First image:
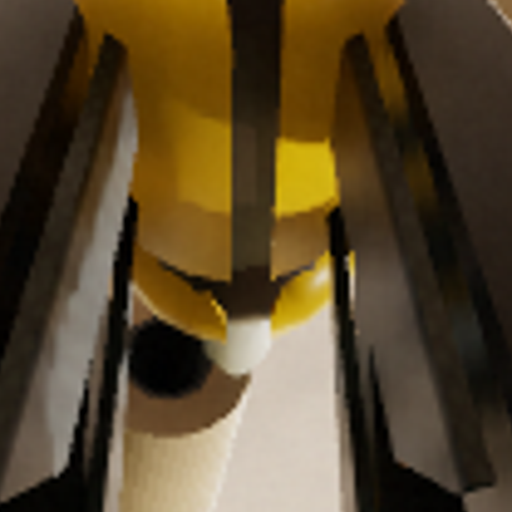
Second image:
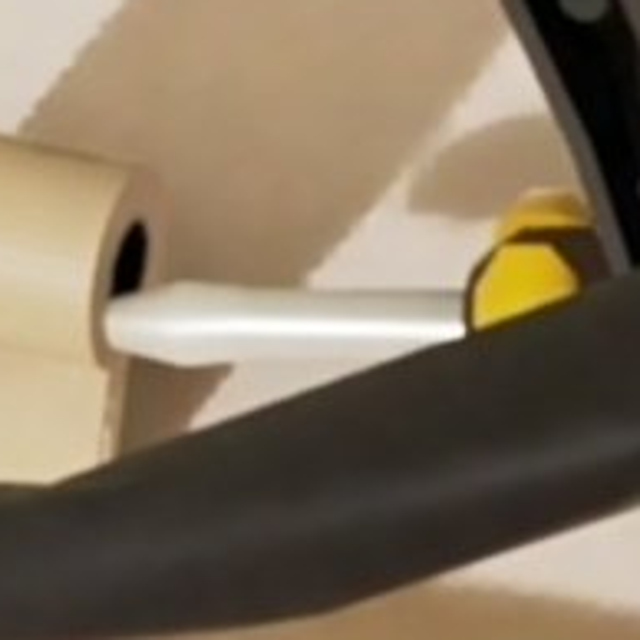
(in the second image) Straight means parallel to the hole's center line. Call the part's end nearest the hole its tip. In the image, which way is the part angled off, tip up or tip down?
Tip down

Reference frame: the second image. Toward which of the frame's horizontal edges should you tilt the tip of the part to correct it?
Toward the top edge

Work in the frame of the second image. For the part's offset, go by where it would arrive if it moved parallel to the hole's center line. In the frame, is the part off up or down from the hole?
down

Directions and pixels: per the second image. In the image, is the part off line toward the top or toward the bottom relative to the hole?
Toward the bottom

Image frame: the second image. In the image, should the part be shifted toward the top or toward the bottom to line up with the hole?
Toward the top

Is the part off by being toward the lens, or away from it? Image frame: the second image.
Toward the lens, 4.1 mm.

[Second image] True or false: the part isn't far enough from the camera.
True
